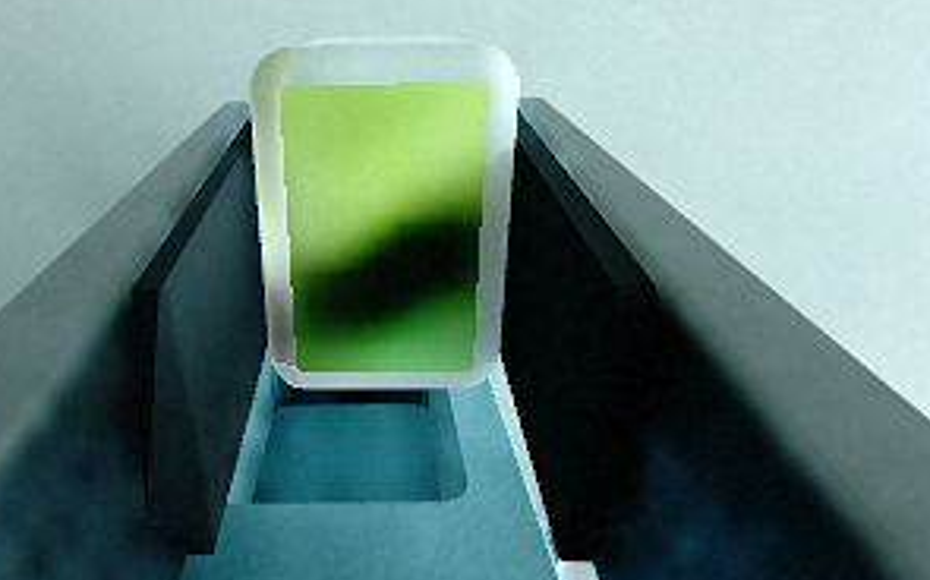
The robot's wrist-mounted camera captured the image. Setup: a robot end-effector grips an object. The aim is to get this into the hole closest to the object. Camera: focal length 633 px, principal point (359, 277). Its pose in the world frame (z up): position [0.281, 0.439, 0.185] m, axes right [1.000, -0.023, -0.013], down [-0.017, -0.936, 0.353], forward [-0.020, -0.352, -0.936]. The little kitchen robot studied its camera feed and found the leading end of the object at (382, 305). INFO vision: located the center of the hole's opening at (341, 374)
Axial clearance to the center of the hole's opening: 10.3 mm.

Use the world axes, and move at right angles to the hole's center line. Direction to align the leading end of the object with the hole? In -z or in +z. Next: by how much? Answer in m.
0.006 m +z
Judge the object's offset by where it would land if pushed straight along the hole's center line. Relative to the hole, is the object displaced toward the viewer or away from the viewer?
Away from the viewer
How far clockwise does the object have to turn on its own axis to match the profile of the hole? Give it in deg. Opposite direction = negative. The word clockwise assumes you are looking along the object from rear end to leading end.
-1
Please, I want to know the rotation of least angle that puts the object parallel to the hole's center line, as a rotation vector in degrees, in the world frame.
[-1, 0, 0]
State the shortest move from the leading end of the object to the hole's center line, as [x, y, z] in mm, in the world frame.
[-7.3, 0.0, 5.9]
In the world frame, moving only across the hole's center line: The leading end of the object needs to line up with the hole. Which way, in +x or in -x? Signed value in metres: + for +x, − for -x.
-0.007
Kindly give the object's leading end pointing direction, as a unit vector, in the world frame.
[-0.01, -1.00, -0.02]
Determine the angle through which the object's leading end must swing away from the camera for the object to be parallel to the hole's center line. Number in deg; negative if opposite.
-1
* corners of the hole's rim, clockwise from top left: (267, 303), (428, 300), (472, 502), (189, 504)
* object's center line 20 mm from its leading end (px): (382, 193)
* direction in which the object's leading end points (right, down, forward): [0.02, 0.93, 0.37]
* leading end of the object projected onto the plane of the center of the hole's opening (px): (383, 357)
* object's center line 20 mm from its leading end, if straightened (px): (381, 192)
